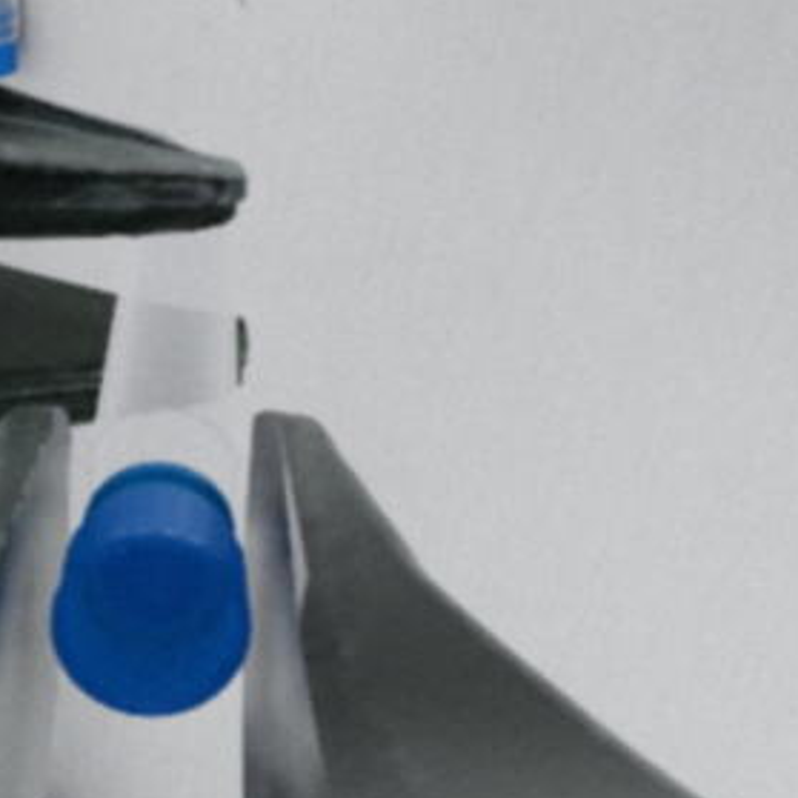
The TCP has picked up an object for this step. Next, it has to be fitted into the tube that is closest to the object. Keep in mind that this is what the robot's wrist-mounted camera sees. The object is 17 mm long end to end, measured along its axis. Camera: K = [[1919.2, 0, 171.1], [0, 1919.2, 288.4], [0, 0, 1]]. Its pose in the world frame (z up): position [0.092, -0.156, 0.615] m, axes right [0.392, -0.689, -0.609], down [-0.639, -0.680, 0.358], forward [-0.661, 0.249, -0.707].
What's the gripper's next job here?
Swing the object's rear end 4° away from the viewer, pivoting on its leading end. Move the object 2.6 mm away from the viewer. Then push it straight in.
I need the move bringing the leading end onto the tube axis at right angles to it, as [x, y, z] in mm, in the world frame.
[-2.2, -1.2, 0.4]
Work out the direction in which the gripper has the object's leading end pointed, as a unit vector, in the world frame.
[-0.45, 0.41, -0.79]
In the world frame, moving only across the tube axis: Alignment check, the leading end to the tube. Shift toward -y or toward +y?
-y
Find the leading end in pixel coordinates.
[159, 525]
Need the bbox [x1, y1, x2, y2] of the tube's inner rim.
[90, 411, 233, 541]
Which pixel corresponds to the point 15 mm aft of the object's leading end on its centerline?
[151, 615]
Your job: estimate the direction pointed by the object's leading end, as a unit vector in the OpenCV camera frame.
[0.03, -0.27, 0.96]
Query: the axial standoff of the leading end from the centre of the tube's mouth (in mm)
13.4 mm
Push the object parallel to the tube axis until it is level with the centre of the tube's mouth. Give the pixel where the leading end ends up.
[165, 447]
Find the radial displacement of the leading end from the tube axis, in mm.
2.6 mm
